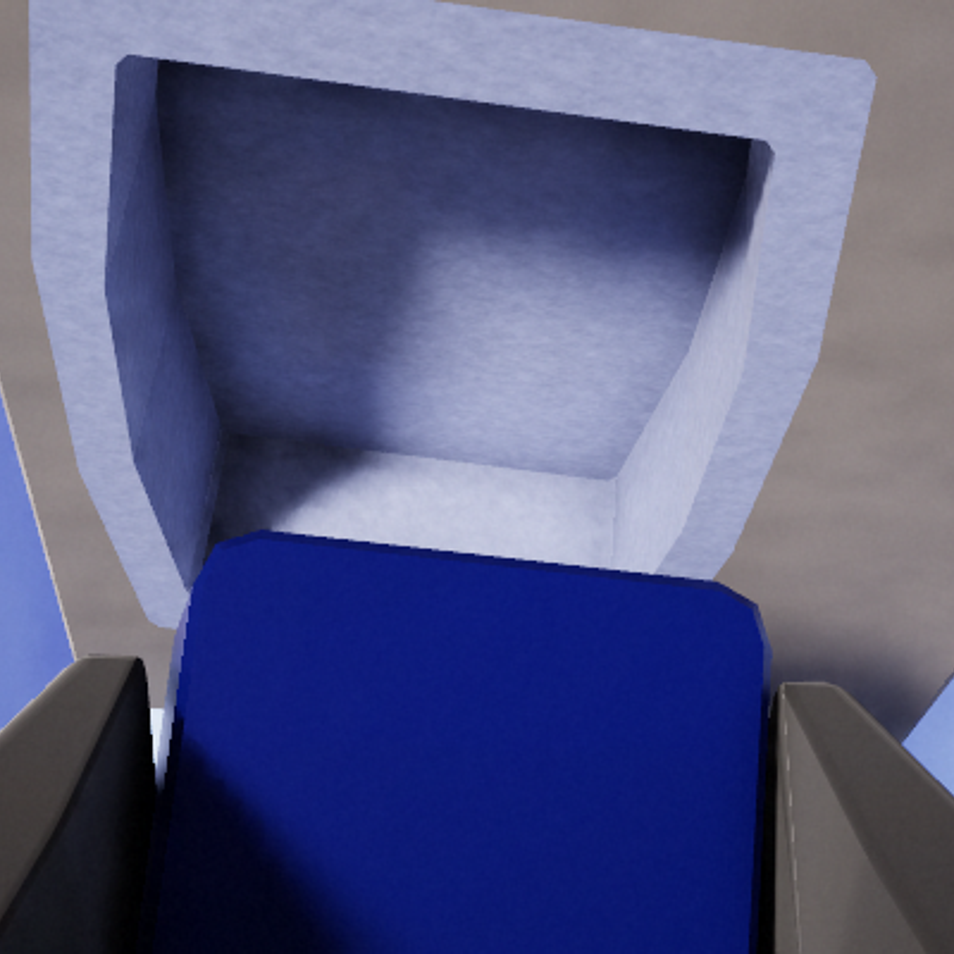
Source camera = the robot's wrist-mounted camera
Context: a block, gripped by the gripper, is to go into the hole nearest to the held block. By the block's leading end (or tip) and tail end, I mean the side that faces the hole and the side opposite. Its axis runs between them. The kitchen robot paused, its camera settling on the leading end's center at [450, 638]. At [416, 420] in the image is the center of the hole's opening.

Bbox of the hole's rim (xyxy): [63, 45, 828, 652]
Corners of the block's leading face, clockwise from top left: [170, 515], [807, 588], [620, 712], [223, 669]
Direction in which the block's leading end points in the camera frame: [0.09, -0.96, 0.26]
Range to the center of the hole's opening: 10.0 cm
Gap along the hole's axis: 9.4 mm
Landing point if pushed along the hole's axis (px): [466, 504]

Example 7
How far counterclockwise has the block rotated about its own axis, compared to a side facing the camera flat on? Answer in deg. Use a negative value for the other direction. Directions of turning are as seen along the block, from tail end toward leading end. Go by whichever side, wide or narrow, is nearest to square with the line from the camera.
-3.6

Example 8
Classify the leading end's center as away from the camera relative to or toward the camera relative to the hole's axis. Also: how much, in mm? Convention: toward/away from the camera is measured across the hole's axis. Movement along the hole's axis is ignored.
Away, 9.0 mm

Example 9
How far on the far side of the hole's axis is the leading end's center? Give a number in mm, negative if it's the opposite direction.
9.0

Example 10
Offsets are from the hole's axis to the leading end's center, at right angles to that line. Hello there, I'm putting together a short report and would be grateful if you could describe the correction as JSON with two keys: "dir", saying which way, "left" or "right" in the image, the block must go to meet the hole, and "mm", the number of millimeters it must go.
{"dir": "left", "mm": 3.6}

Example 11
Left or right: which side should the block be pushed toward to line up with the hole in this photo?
left

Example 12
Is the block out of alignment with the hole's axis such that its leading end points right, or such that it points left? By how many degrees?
Left, 1.2 deg

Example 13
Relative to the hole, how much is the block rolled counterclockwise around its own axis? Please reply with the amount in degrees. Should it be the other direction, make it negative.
-2.2

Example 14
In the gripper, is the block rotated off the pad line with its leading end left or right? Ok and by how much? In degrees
Right, 3.7 deg

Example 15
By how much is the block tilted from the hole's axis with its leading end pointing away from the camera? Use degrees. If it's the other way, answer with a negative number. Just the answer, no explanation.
-16.4

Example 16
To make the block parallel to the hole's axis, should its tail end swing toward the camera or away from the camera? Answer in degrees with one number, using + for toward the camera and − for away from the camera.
16.4
